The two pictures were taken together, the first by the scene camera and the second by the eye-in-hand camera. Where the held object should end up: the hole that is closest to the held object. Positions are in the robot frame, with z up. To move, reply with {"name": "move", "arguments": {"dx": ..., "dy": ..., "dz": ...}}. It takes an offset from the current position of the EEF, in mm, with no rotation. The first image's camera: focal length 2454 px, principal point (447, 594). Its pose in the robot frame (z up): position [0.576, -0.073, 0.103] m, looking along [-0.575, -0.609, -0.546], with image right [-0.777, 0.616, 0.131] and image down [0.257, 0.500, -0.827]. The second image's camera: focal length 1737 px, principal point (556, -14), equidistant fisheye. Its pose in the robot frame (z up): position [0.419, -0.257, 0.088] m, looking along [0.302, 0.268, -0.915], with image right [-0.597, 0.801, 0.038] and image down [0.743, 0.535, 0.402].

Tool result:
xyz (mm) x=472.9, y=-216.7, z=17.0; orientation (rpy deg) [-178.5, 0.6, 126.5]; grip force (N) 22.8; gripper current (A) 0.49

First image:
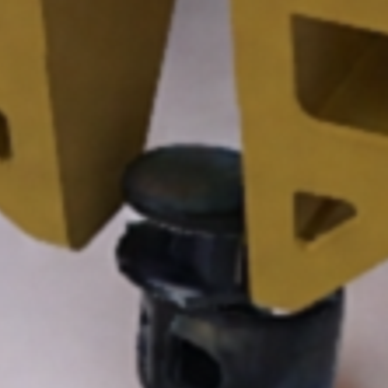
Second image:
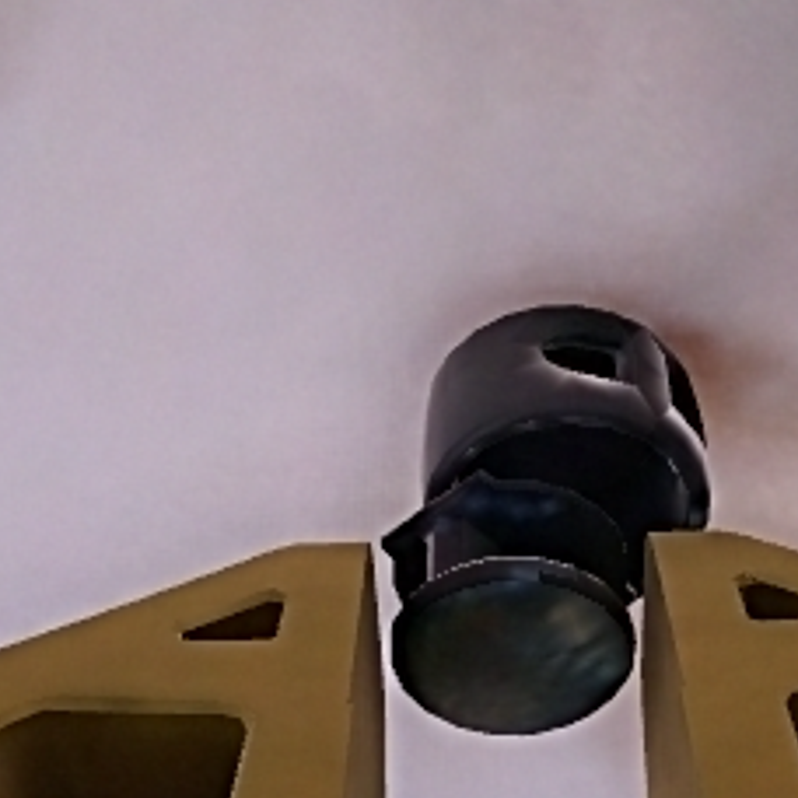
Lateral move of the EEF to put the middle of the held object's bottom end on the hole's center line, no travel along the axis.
{"name": "move", "arguments": {"dx": -3.9, "dy": 1.2, "dz": 0.0}}
